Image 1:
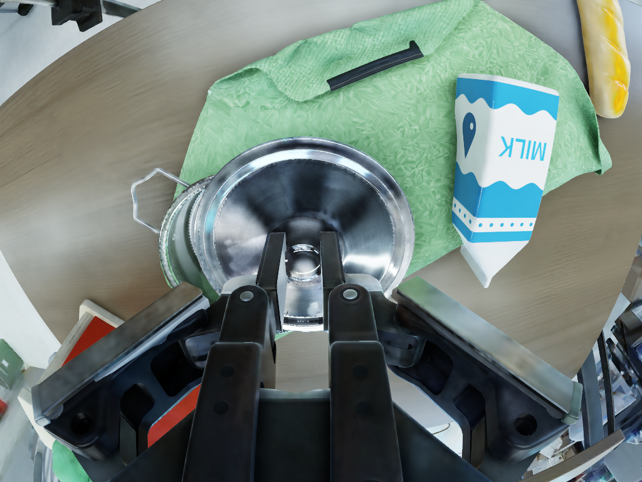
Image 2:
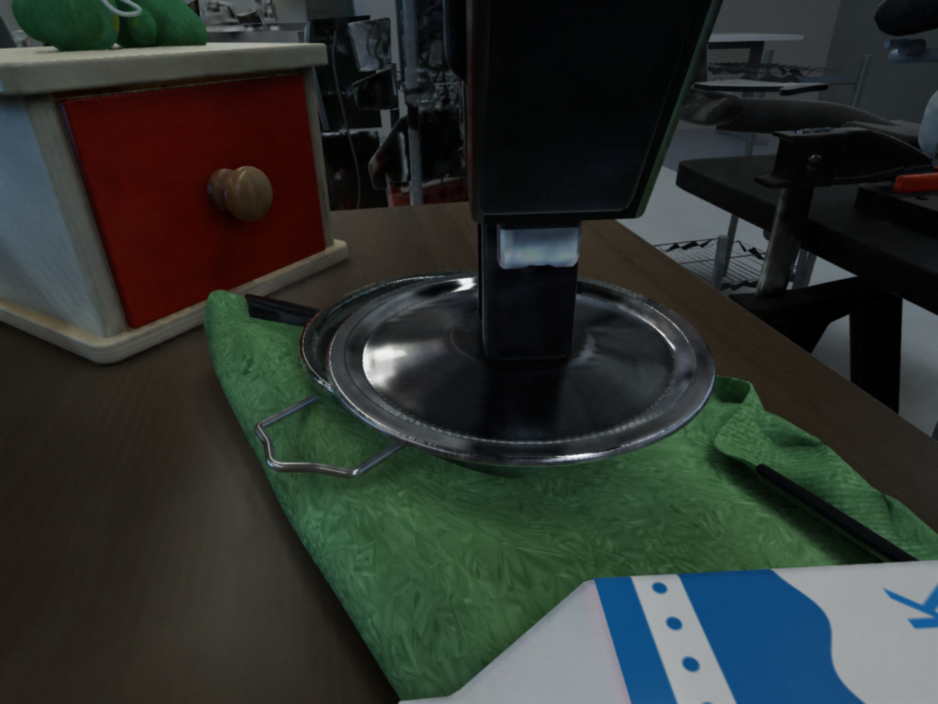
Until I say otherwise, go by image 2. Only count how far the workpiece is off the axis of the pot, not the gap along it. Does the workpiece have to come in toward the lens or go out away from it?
out
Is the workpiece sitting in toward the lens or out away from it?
in
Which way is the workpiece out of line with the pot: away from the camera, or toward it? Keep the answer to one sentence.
It is out of line toward the camera.
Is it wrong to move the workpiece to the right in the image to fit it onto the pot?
Yes
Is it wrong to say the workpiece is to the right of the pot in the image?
No
